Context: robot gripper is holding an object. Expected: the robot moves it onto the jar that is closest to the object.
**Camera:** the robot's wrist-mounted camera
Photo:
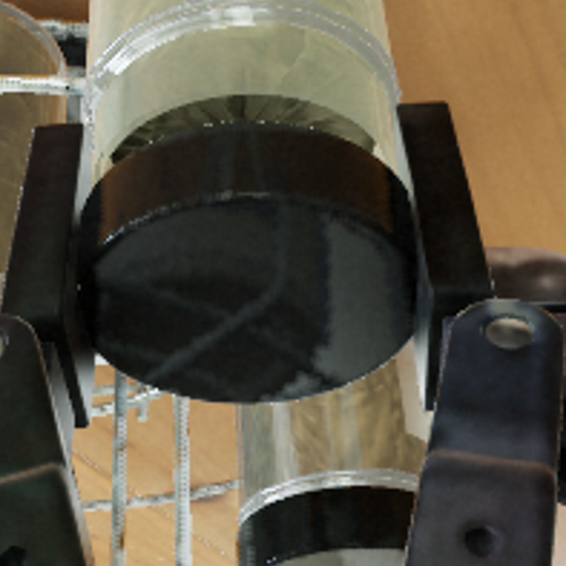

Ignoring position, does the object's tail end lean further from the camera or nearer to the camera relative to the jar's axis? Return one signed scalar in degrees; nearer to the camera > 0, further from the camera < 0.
+4
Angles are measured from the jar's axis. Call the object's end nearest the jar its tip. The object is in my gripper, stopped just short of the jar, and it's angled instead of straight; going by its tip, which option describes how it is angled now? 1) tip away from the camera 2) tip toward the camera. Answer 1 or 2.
1
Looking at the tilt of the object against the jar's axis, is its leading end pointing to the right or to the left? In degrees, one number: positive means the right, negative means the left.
+1
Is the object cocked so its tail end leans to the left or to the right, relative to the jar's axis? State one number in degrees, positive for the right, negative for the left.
-1
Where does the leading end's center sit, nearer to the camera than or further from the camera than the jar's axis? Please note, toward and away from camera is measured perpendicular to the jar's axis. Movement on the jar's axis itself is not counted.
Further
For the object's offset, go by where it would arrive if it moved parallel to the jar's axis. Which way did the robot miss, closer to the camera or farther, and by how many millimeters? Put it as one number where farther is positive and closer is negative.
+5.8 mm
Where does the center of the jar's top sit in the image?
[244, 192]
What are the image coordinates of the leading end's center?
[247, 239]
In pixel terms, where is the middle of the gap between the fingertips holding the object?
[246, 166]
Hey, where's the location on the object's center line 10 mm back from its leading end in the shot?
[249, 299]
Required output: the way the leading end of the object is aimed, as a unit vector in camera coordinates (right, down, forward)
[0.00, -0.76, 0.65]
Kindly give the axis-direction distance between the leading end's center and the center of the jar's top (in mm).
3.4 mm
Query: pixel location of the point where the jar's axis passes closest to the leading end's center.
[245, 213]
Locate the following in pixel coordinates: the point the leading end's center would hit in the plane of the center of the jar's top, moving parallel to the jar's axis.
[246, 218]
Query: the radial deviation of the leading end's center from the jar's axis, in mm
5.8 mm
